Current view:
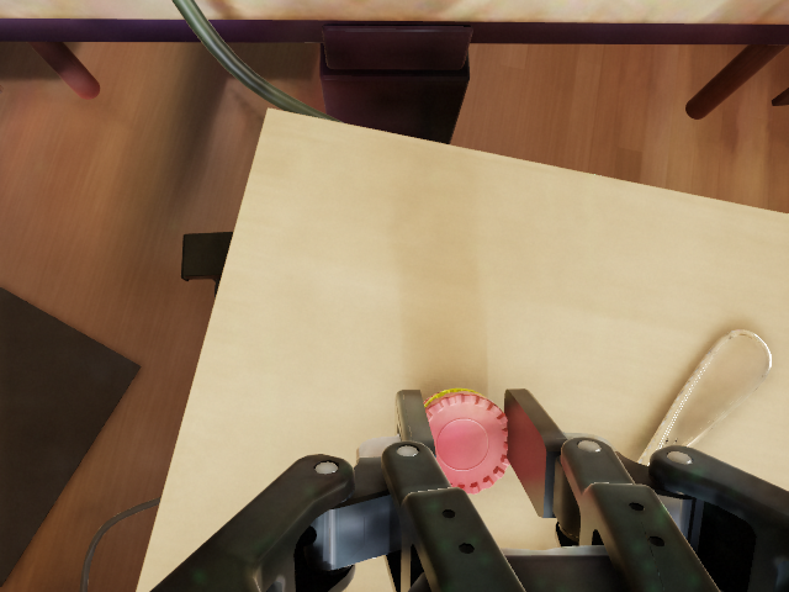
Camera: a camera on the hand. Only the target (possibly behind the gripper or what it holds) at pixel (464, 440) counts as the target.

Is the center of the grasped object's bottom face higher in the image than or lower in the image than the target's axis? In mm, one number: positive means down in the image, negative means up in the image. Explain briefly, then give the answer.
Leading end at (460, 440), target at (464, 440)
Gap along the axis ≈ 8.6 mm
Pushed straight on, it lands at (456, 438)
Its miss has a component of 1.6 px up in the image
Scale that way ≈ 3.11 px/mm
Offset = 1.6 / 3.11 = 0.5 mm
Final answer: -0.5
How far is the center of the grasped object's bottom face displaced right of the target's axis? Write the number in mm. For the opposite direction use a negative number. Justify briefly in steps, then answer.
Leading end at (460, 440), target at (464, 440)
Gap along the axis ≈ 8.6 mm
Pushed straight on, it lands at (456, 438)
Its miss has a component of 8.3 px left
Scale that way ≈ 2.99 px/mm
Offset = 8.3 / 2.99 = 2.8 mm
Final answer: -2.8
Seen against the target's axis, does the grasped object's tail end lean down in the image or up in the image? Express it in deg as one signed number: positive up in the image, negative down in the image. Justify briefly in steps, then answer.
Leading end at (460, 440)
10 mm back along its center line: (466, 451)
If it were straight, that would be at (466, 442)
The difference has a component of 8.8 px down in the image
At about 3.47 px/mm, that's 8.8 / 3.47 = 2.5 mm
Its tail end leans asin(2.5 / 10) = 14° that way, so its leading end points up in the image
Final answer: -14
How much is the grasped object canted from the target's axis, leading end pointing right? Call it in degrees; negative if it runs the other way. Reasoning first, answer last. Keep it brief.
Leading end at (460, 440)
10 mm back along its center line: (466, 451)
If it were straight, that would be at (466, 442)
The difference has a component of 0.7 px right
At about 3.33 px/mm, that's 0.7 / 3.33 = 0.2 mm
Its tail end leans asin(0.2 / 10) = 1° that way, so its leading end points left
Final answer: -1
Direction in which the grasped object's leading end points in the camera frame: [-0.06, -0.06, 1.00]
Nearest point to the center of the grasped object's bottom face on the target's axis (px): (469, 441)
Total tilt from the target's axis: 15°
